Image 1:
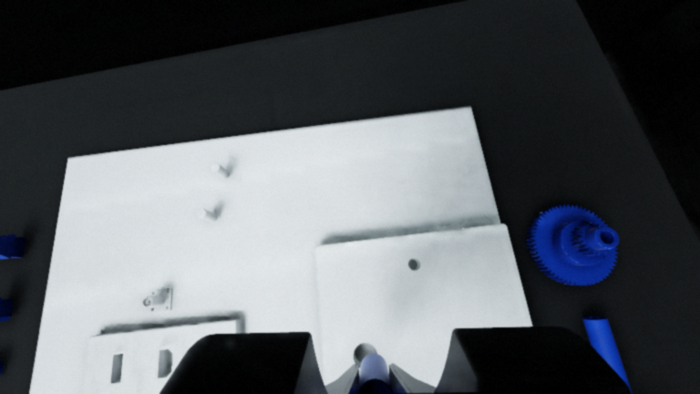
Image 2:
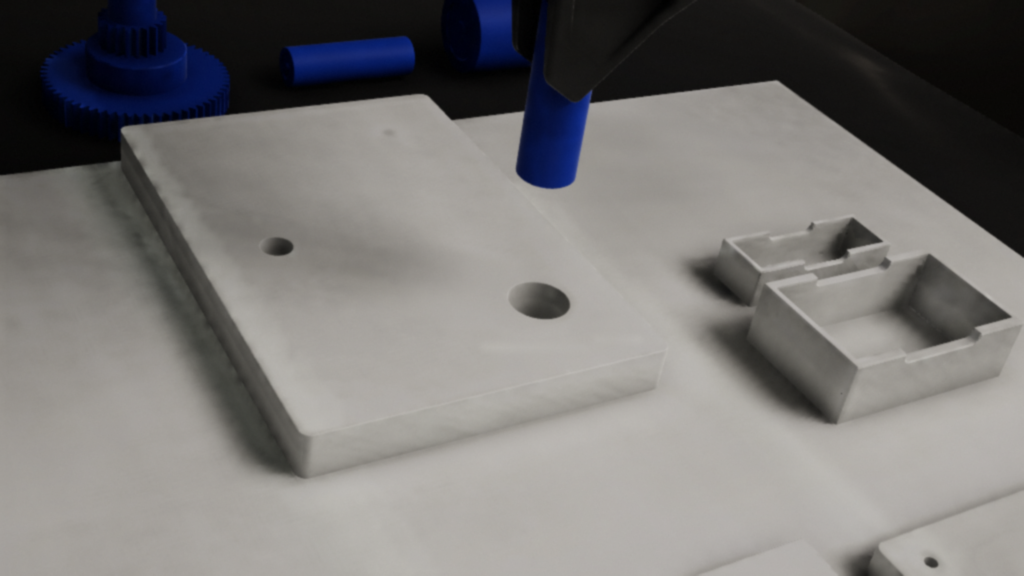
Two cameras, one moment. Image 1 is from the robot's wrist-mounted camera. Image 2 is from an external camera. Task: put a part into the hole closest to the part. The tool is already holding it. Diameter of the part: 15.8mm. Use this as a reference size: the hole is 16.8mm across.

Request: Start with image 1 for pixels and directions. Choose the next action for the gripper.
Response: Shift the part 5.1 mm left and 2.6 mm toward the bottom of the picture. Then slide it straight in.

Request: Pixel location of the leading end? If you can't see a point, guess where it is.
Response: (373, 368)

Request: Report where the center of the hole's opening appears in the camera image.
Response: (365, 356)

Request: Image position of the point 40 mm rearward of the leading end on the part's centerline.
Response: (375, 392)

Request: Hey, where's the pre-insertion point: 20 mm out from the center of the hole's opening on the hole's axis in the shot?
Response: (365, 364)

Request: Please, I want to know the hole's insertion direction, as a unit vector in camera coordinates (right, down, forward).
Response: [0.06, 0.26, 0.96]

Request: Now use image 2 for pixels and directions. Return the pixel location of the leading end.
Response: (545, 173)

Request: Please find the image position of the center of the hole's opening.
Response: (538, 299)

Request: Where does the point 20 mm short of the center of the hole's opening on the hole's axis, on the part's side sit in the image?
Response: (551, 239)

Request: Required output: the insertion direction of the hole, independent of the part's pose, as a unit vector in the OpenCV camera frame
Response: [-0.15, 0.81, 0.56]

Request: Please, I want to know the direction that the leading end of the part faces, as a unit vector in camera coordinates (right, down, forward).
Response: [-0.13, 0.81, 0.58]

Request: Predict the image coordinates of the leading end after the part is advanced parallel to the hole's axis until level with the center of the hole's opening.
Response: (522, 290)

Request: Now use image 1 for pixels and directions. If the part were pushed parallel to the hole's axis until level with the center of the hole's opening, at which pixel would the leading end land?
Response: (372, 352)

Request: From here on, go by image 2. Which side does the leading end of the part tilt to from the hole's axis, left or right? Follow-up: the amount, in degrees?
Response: Right, 1°
